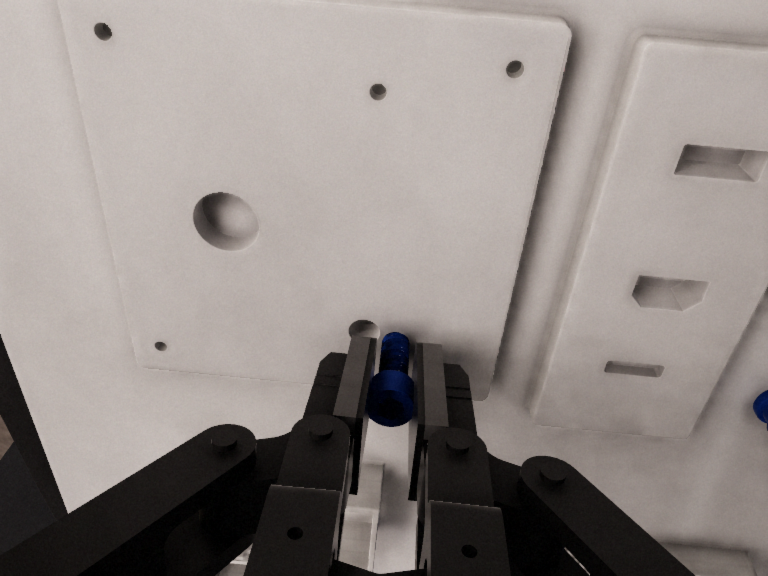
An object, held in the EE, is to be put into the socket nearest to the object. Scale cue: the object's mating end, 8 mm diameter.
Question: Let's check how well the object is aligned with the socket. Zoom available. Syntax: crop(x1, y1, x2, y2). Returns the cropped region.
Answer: crop(310, 270, 480, 440)
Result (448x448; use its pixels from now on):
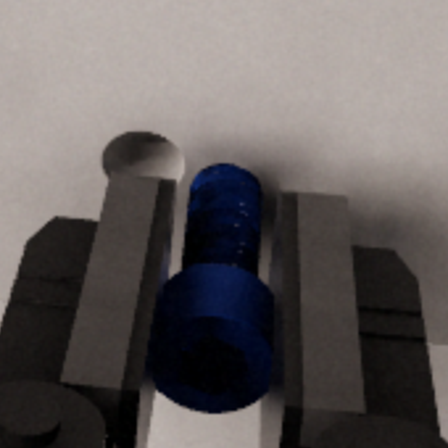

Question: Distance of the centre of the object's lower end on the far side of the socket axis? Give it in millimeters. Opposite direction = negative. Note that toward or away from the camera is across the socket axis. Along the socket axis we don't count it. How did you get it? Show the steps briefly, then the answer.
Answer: Leading end at x=226, y=190, socket at x=143, y=164
Gap along the axis ≈ 1.5 mm
Pushed straight in, it lands at x=227, y=181
Its miss has a component of 7.9 px further from the camera
Scale that way ≈ 7.02 px/mm
Offset = 7.9 / 7.02 = 1.1 mm
Answer: +1.1

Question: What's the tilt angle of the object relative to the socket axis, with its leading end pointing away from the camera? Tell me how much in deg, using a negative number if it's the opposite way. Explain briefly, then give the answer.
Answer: Leading end at x=226, y=190
20 mm back along its center line: x=216, y=310
If it were straight, that would be at x=216, y=319
The difference has a component of 9.6 px nearer to the camera
At about 7.3 px/mm, that's 9.6 / 7.3 = 1.3 mm
Its rear end leans asin(1.3 / 20) = 4° that way, so its leading end points further from the camera
Answer: +4

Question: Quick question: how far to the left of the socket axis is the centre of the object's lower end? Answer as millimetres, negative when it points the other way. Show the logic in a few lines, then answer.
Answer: Leading end at x=226, y=190, socket at x=143, y=164
Gap along the axis ≈ 1.5 mm
Pushed straight in, it lands at x=227, y=181
Its miss has a component of 85.5 px to the right
Scale that way ≈ 9.07 px/mm
Offset = 85.5 / 9.07 = 9.4 mm
Answer: -9.4
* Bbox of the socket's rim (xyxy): [102, 132, 183, 194]
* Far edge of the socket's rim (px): x=140, y=195
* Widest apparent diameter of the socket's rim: 81 px
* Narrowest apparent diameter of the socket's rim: 62 px
